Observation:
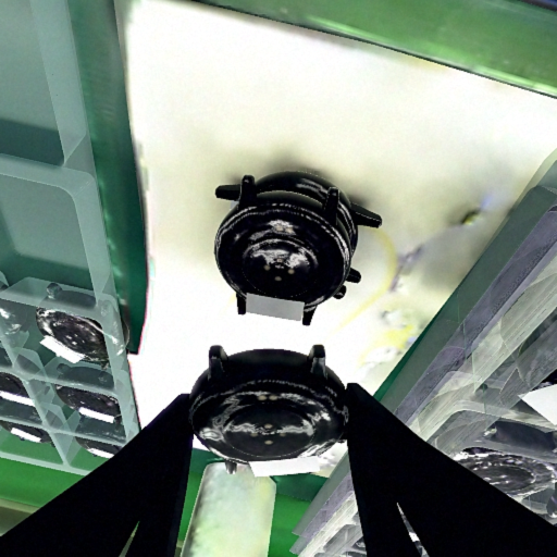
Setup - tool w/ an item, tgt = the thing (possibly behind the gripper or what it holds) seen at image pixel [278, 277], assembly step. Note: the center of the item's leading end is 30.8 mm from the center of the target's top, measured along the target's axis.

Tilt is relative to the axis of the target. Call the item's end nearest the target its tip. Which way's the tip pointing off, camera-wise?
Away from the camera.
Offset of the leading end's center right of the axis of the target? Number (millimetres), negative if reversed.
4
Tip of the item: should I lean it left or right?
Right.
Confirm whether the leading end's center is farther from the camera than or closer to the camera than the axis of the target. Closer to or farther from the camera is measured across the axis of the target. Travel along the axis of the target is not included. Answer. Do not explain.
farther
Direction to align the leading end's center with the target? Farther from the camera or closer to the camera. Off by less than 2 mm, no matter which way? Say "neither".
closer
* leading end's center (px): (269, 396)
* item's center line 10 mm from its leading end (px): (268, 427)
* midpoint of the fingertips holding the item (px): (269, 403)
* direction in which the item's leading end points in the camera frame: [-0.01, -0.59, 0.81]
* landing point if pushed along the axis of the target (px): (282, 320)
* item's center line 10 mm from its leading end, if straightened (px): (263, 428)
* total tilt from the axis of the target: 10°
